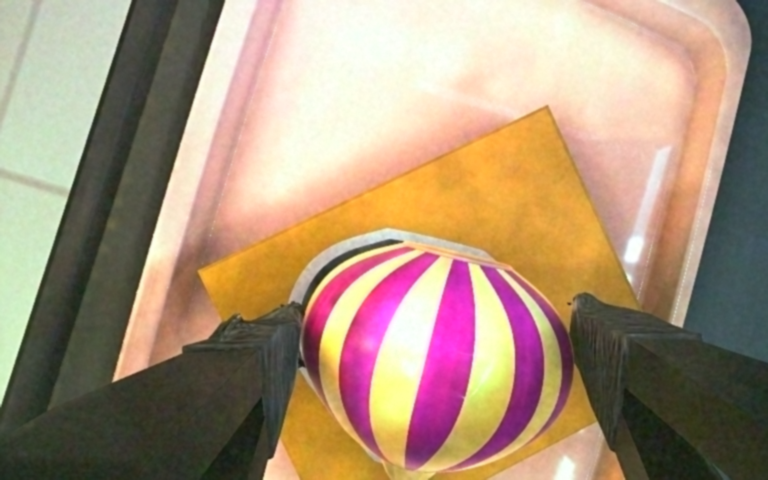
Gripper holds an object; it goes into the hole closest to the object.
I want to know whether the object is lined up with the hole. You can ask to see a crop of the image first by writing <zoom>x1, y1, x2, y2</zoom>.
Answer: <zoom>250, 20, 710, 480</zoom>
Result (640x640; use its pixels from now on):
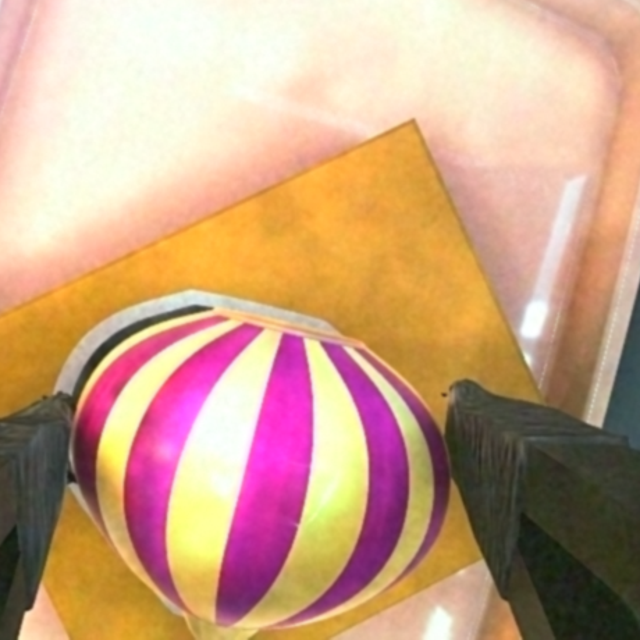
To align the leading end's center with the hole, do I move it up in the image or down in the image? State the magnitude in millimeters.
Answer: Down, 0.3 mm
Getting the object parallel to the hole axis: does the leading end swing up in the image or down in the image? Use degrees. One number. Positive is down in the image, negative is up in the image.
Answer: 3
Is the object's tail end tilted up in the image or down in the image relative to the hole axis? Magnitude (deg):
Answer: Down, 3°
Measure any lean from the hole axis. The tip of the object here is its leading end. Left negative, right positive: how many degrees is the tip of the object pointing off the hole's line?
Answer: 7°
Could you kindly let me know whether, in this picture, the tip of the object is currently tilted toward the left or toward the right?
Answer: The tip is tilted toward the right.
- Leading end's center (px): [255, 461]
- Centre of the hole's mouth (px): [229, 440]
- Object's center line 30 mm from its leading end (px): [270, 510]
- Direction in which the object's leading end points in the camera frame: [0.01, -0.05, 1.00]
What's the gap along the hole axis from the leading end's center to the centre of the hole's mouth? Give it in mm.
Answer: Can't tell exactly from nearly end-on: roughly 12 to 31 mm. A look from the side would help.
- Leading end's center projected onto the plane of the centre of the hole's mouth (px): [231, 438]
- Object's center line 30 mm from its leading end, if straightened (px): [298, 500]
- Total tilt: 7°
